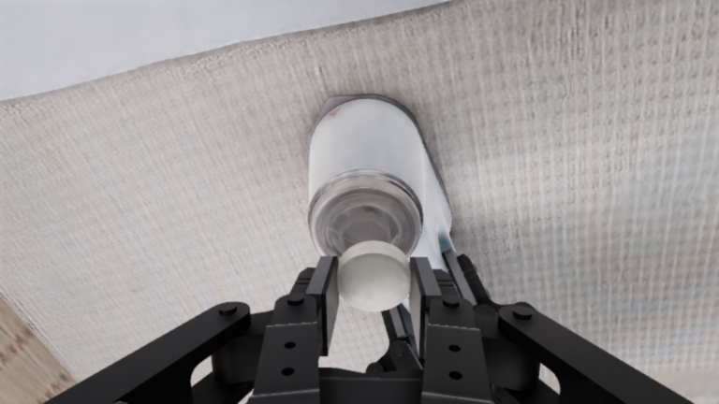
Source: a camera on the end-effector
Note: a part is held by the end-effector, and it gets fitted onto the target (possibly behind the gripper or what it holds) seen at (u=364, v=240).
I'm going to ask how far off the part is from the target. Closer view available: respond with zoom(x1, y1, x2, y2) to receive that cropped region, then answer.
zoom(270, 200, 420, 350)
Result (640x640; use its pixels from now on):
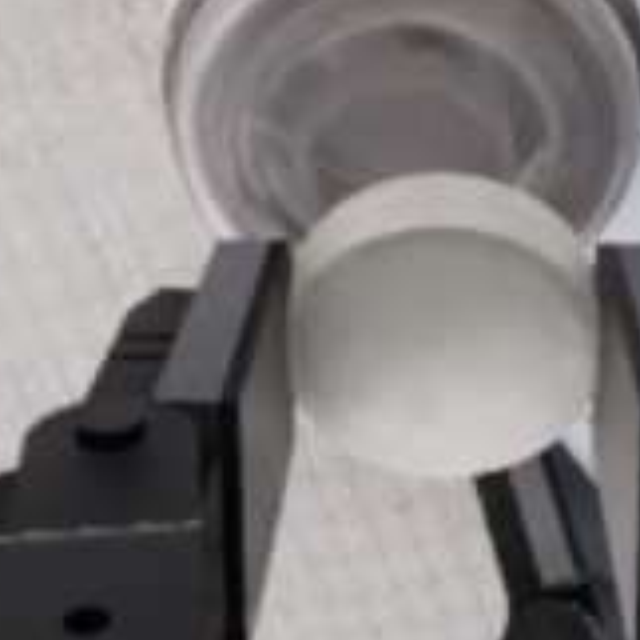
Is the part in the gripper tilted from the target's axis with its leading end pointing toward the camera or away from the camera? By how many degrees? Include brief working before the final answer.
If it were straight, the part would be seen about 39° from end-on
It's seen about 38° from end-on
Its back end leans 39 - 38 = 1° toward the camera, so its leading end points away from the camera
Final answer: Away, 1 degree
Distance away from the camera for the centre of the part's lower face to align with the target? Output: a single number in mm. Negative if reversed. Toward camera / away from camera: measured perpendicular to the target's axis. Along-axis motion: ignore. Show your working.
Leading end at (442, 302), target at (404, 173)
Gap along the axis ≈ 18.4 mm
Pushed straight on, it lands at (441, 192)
Its miss has a component of 17.9 px away from the camera
Scale that way ≈ 7.74 px/mm
Offset = 17.9 / 7.74 = 2.3 mm
Final answer: -2.3
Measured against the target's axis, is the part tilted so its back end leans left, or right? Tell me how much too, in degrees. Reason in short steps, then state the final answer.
Leading end at (442, 302)
10 mm back along its center line: (442, 371)
If it were straight, that would be at (442, 372)
The difference has a component of 0.5 px left
At about 10.83 px/mm, that's 0.5 / 10.83 = 0.0 mm
Its back end leans asin(0.0 / 10) = 0° that way
Final answer: 0 degrees
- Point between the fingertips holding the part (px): (441, 365)
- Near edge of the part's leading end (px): (444, 173)
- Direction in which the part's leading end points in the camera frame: [0.03, -0.48, 0.88]
